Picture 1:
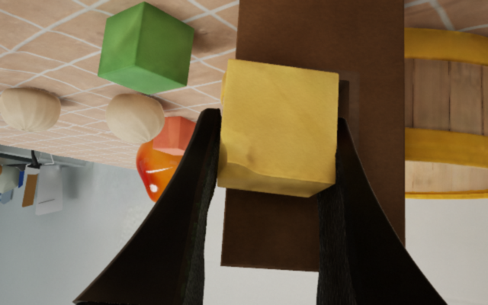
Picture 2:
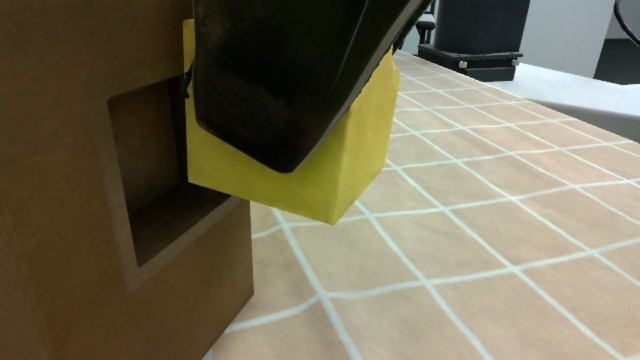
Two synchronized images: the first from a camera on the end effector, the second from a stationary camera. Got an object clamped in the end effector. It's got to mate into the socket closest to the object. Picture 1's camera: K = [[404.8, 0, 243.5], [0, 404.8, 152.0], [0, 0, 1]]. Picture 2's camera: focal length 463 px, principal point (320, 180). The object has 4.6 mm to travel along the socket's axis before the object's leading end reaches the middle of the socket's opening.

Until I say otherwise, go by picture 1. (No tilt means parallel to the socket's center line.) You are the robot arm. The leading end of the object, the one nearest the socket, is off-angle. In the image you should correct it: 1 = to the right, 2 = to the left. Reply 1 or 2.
1

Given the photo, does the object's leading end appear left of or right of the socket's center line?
Left

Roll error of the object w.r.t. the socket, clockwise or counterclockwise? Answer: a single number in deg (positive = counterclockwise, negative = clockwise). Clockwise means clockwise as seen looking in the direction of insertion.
-1.5

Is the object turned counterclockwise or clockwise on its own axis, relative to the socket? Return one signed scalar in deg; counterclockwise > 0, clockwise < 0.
-1.5

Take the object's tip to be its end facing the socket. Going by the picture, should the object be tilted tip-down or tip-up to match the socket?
tip-up

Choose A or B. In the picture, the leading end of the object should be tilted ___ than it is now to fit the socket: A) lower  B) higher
B

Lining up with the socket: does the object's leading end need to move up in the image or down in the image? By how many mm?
Up, 11.5 mm

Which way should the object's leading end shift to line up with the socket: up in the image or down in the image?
Up

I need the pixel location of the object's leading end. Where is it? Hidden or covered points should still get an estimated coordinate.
(266, 147)

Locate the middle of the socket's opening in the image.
(302, 120)

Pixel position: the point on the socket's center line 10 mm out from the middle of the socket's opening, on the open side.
(307, 114)

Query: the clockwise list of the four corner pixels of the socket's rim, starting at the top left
(259, 72), (349, 79), (347, 171), (253, 164)

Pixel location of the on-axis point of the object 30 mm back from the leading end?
(280, 123)

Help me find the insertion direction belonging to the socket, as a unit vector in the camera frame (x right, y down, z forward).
[-0.04, 0.17, 0.98]

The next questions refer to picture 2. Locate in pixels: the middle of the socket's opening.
(183, 158)

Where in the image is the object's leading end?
(231, 91)

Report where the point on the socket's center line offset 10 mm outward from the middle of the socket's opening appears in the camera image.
(221, 166)

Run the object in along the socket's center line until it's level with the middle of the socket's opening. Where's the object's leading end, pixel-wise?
(214, 88)

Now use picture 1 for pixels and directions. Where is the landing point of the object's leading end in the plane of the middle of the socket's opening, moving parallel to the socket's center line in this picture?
(265, 149)
